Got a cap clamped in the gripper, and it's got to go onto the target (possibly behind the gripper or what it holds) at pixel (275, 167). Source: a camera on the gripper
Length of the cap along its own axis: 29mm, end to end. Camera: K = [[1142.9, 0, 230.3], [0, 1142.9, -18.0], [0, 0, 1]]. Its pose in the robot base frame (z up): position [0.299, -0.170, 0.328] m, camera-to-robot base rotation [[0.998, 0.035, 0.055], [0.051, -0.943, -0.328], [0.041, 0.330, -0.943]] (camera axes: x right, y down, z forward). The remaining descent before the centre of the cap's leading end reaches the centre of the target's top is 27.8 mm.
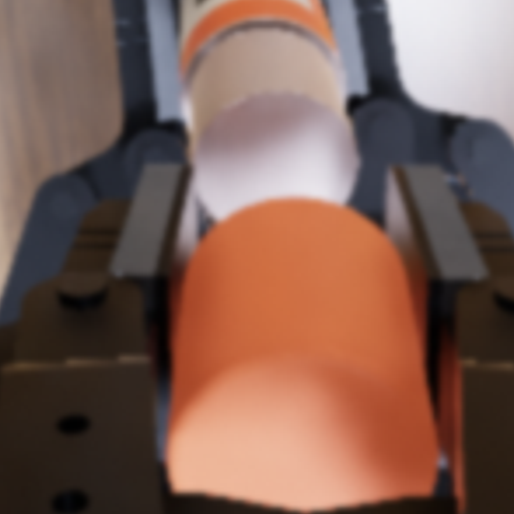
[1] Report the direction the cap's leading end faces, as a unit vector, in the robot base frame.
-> [0.07, -0.01, -1.00]
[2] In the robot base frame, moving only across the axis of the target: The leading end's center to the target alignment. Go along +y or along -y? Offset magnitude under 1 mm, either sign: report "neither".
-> +y
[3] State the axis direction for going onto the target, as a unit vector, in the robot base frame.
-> [0.00, 0.00, -1.00]
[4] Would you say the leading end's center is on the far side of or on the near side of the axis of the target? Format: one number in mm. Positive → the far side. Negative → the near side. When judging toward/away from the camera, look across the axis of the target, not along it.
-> 2.2
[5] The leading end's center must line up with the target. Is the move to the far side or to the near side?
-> near side
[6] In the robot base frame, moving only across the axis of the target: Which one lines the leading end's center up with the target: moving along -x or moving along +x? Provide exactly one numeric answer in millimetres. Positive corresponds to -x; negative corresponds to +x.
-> 0.3
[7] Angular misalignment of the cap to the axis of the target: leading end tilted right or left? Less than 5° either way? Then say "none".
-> none
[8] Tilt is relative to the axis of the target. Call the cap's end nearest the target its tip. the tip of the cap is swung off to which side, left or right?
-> right
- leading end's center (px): (295, 295)
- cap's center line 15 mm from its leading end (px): (298, 376)
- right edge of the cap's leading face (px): (407, 282)
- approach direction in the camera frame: [-0.04, -0.33, 0.94]
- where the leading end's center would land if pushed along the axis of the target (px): (276, 181)
